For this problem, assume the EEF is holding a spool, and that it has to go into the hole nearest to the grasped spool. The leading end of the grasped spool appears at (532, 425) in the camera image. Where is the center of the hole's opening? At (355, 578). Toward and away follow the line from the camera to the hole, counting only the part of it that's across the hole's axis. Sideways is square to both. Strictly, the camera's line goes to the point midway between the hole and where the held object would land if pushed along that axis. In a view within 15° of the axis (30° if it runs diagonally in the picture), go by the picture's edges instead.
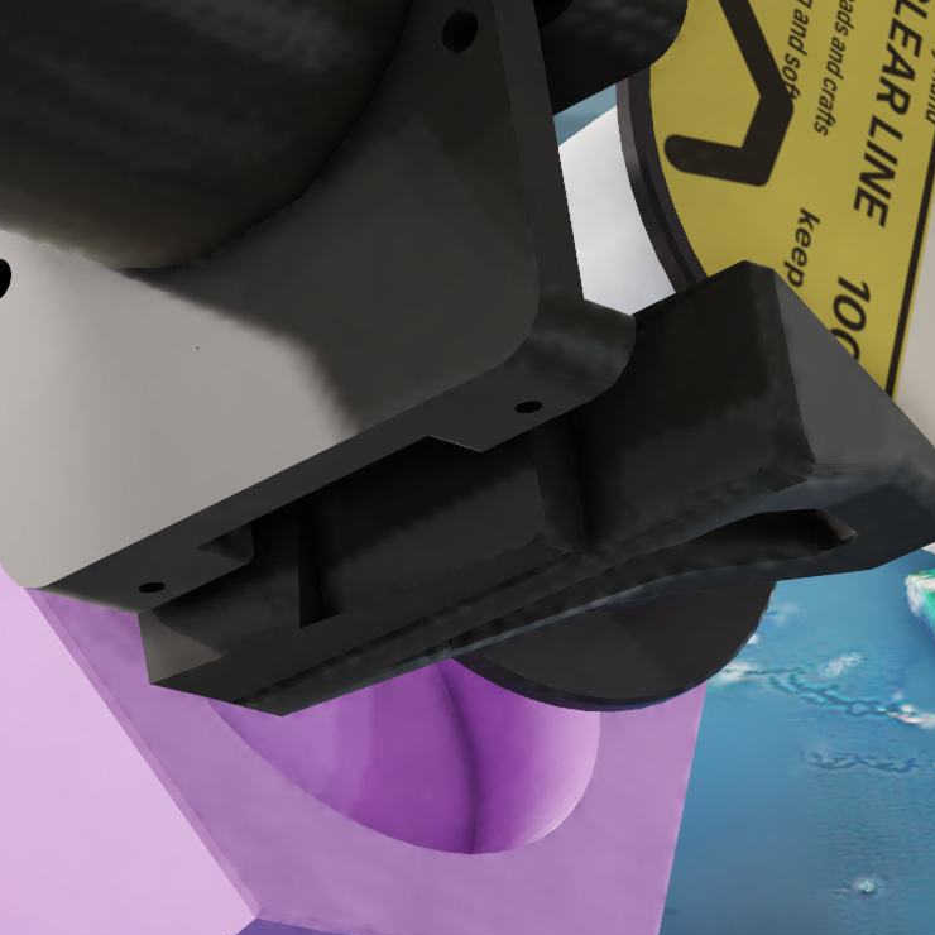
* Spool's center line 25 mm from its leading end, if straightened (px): (678, 297)
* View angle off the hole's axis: 55°
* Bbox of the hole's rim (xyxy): [97, 316, 599, 853]
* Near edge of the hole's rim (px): (209, 705)

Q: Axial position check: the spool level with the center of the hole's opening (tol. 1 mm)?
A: No

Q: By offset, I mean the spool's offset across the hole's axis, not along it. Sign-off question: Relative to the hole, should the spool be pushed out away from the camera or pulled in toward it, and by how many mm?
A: Out away from the camera, 1 mm
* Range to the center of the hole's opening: 60.3 cm

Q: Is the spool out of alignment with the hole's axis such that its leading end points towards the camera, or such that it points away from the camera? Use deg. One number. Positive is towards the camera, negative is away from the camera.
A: -13

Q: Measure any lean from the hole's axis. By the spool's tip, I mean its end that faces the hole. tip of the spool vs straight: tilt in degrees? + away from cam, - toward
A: +13°
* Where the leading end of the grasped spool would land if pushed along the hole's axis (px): (352, 582)
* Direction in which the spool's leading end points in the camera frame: [-0.58, 0.40, 0.71]
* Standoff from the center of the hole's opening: 32 mm
